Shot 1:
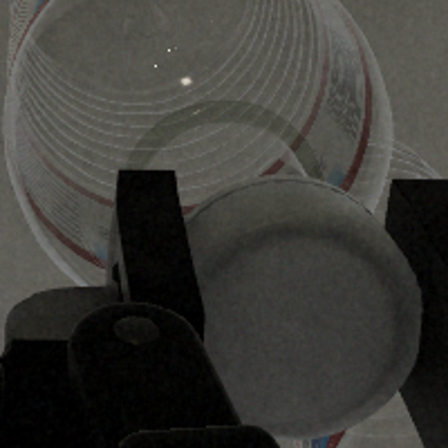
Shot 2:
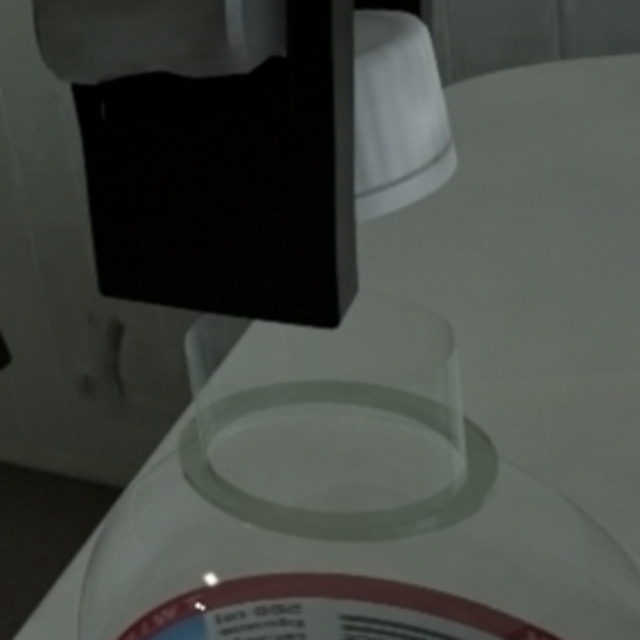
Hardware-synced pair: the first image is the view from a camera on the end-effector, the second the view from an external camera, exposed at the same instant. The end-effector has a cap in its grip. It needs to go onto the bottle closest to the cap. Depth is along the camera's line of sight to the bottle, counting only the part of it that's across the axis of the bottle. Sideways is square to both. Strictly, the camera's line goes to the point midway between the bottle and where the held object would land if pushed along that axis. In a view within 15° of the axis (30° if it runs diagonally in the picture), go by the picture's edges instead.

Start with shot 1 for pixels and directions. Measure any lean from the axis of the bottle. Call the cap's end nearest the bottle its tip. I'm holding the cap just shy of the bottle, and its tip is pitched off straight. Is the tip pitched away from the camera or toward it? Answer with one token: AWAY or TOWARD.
AWAY
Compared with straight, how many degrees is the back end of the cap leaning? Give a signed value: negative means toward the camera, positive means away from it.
-4°
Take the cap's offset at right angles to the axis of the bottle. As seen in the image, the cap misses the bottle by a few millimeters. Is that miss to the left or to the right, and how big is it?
To the right, 2 mm
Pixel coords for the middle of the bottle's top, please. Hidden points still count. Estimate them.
[222, 203]
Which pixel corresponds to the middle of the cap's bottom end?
[277, 286]
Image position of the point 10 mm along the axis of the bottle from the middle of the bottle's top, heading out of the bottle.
[232, 229]
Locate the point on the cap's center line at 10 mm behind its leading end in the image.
[292, 315]
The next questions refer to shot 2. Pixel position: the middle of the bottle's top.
[325, 445]
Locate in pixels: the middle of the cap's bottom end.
[289, 183]
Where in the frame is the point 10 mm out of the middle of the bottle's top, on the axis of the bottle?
[315, 367]
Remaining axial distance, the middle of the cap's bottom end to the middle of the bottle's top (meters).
0.031 m
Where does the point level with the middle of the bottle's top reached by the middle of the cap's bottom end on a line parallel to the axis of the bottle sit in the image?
[322, 433]
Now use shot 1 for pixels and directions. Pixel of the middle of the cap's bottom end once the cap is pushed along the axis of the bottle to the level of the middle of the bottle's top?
[238, 198]
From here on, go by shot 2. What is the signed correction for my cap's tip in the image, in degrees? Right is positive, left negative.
-5°
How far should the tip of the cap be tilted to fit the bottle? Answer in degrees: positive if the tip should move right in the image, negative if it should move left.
-5°
